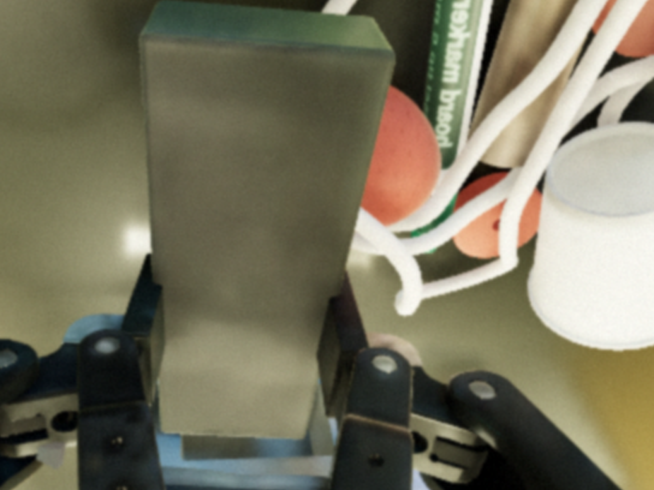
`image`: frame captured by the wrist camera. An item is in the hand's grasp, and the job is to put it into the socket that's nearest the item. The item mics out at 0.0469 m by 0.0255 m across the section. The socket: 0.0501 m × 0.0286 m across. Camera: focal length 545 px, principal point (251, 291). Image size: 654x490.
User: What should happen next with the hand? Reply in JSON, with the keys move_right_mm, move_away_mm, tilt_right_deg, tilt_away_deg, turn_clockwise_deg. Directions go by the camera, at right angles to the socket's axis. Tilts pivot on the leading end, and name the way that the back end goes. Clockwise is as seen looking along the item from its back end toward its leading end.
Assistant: {"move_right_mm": 7.7, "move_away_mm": -3.2, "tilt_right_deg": 0, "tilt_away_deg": -4, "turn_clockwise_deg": -5}
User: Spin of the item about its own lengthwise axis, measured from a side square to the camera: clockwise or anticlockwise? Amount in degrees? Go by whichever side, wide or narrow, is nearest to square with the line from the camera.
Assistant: 3 degrees anticlockwise
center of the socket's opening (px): (255, 419)
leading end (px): (234, 406)
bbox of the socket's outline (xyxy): [180, 382, 336, 460]
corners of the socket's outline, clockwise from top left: (181, 385), (321, 382), (336, 455), (180, 460)
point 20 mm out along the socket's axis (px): (260, 384)
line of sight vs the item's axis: 37 degrees
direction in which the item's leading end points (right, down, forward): [-0.08, 0.76, 0.65]
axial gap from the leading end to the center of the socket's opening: 1.3 mm
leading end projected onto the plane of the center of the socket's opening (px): (234, 408)
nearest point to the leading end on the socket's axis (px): (256, 416)
